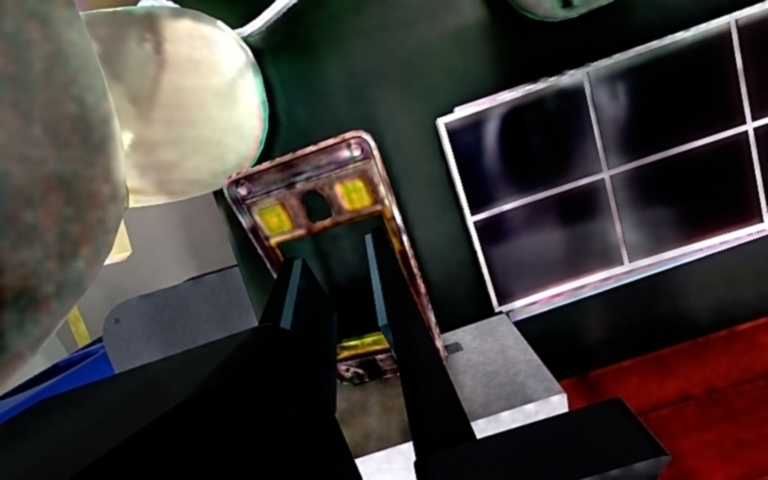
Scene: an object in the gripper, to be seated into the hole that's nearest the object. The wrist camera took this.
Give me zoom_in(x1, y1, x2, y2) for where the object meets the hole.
zoom_in(180, 40, 550, 410)
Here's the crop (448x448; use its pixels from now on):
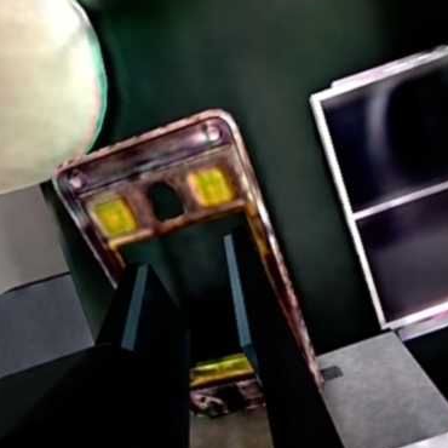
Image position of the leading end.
(257, 401)
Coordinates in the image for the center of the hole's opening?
(274, 391)
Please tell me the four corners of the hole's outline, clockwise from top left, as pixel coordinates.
(210, 406), (337, 364), (343, 375), (210, 420)
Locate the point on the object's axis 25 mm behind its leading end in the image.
(233, 350)
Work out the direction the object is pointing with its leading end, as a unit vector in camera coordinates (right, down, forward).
[0.32, 0.86, 0.41]
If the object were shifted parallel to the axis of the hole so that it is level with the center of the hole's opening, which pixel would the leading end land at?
(257, 402)
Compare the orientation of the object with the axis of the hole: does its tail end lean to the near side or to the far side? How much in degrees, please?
Near side, 0.6°
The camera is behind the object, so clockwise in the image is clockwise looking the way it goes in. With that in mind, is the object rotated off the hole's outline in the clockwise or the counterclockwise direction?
It's rotated off in the clockwise direction.
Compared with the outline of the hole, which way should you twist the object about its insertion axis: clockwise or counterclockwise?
Twist it counterclockwise.
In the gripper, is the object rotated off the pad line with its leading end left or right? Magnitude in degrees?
Left, 0.1°
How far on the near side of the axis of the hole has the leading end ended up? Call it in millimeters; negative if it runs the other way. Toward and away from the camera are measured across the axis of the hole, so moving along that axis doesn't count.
0.8
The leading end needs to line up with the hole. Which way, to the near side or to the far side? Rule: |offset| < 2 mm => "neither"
neither
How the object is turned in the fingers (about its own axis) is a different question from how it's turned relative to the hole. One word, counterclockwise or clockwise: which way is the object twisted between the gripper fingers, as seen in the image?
clockwise
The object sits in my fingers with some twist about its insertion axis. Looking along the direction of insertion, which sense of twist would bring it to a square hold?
Counterclockwise
